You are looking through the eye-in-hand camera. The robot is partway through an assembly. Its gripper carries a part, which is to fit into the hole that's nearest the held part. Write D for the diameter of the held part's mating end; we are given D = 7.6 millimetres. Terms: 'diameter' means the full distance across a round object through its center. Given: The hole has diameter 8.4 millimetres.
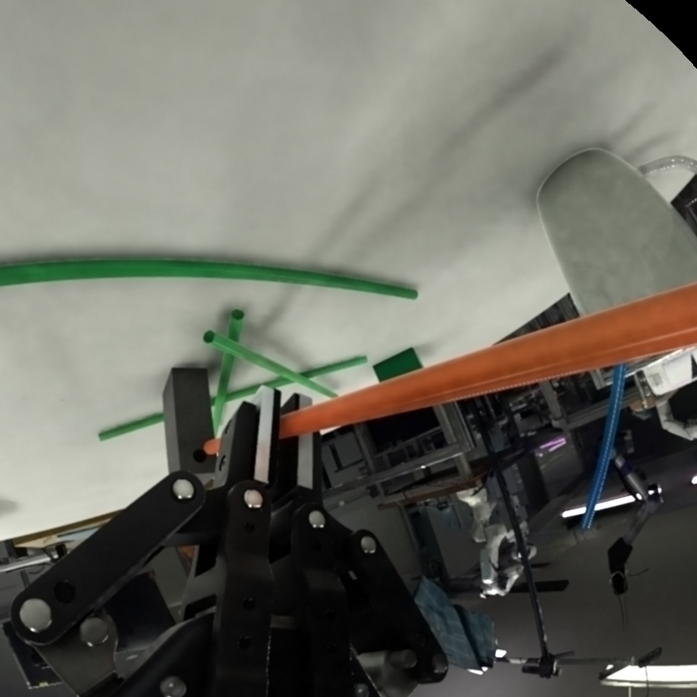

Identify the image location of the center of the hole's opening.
(199, 455)
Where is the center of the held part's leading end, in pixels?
(210, 447)
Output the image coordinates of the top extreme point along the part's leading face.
(211, 440)
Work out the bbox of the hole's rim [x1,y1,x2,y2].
[192, 449, 206, 462]
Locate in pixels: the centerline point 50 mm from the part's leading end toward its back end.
(239, 439)
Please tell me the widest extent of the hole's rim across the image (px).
14 px
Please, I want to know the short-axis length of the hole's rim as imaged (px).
13 px
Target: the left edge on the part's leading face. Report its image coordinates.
(203, 446)
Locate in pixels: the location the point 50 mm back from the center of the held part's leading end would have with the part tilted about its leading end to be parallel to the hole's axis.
(238, 416)
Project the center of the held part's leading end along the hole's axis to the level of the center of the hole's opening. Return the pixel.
(204, 454)
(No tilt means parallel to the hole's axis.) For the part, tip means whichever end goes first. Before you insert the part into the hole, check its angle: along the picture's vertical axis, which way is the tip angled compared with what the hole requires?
Up
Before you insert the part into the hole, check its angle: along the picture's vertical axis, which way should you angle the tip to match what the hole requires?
Down
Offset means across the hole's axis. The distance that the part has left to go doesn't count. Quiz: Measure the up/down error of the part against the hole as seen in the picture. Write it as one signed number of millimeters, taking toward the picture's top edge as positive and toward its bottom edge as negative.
+1.5 mm
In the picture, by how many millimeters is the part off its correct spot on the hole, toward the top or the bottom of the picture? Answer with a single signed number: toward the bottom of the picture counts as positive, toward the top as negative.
-1.5 mm
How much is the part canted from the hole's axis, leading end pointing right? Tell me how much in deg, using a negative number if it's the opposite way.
-1.7
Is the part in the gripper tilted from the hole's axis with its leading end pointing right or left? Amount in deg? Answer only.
left, 1.7°
